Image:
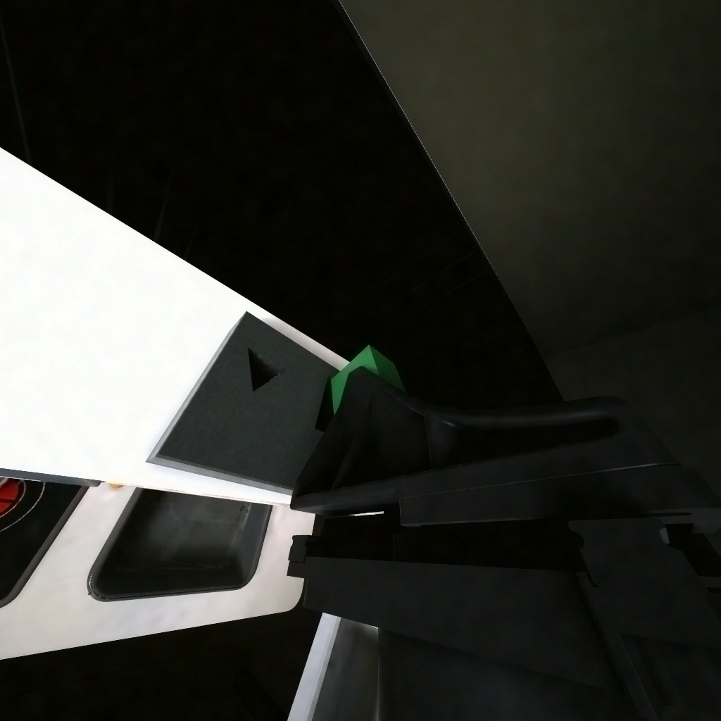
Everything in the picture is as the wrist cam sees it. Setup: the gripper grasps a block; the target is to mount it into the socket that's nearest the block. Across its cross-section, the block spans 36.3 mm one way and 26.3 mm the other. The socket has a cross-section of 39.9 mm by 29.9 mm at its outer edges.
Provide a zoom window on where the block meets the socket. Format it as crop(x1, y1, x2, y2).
crop(280, 350, 420, 490)
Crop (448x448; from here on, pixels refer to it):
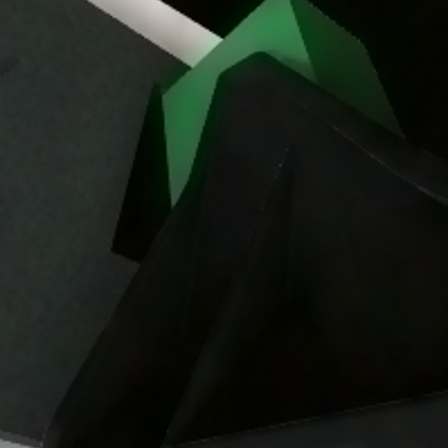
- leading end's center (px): (213, 179)
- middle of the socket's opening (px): (186, 187)
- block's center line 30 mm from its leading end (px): (314, 95)
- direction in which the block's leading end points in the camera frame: [-0.69, 0.63, 0.35]
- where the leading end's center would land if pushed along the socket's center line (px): (187, 188)
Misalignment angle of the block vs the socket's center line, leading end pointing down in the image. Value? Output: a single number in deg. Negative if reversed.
18.5
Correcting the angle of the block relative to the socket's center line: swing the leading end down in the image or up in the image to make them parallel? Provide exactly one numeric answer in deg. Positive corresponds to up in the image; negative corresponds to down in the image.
18.5
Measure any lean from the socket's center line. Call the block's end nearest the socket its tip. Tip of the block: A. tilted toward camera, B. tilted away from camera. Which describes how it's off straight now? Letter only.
A
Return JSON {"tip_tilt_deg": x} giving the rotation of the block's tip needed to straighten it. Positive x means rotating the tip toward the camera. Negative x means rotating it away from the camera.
{"tip_tilt_deg": -13.3}
